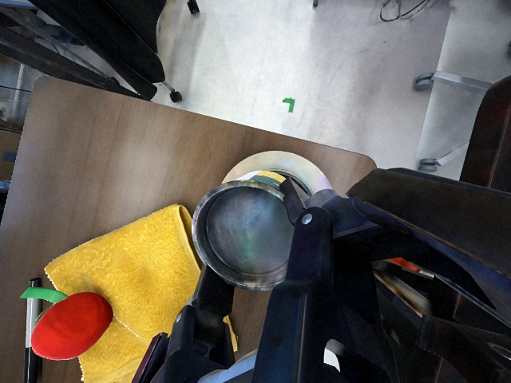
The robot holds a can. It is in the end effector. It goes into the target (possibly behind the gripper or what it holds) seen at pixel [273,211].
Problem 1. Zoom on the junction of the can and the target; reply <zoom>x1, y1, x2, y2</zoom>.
<zoom>180, 130, 370, 320</zoom>
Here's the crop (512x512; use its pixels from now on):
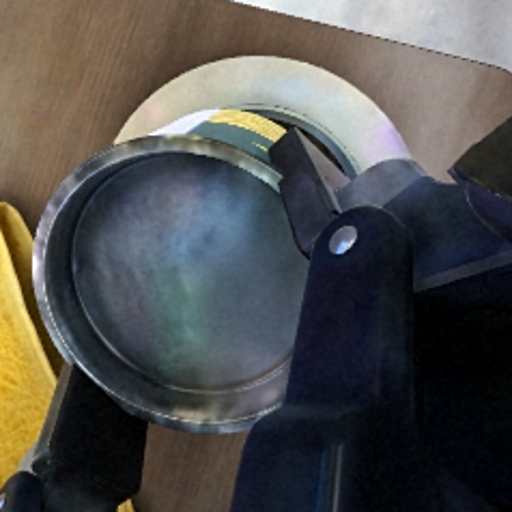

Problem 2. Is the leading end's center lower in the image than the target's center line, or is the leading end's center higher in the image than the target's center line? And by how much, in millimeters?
Higher, 5.1 mm

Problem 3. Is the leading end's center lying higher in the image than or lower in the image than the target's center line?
Higher

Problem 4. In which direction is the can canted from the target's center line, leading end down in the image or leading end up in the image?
Up

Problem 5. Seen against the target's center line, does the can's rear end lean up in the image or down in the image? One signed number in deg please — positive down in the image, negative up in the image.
14

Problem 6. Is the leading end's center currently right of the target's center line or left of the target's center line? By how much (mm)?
Left, 8.5 mm

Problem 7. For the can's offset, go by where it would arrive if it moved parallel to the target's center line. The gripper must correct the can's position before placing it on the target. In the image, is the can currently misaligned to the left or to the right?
To the left
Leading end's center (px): [224, 207]
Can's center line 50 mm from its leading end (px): [187, 283]
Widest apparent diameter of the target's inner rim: 223 px
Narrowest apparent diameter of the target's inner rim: 218 px
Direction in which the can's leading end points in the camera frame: [0.20, -0.24, 0.95]
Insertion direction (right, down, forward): [0.14, 0.00, 0.99]

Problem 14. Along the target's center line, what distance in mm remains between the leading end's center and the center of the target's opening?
Hard to tell from nearly end-on: probably 4 to 20 mm. A look from the side would settle it.
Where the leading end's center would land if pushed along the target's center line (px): [227, 204]
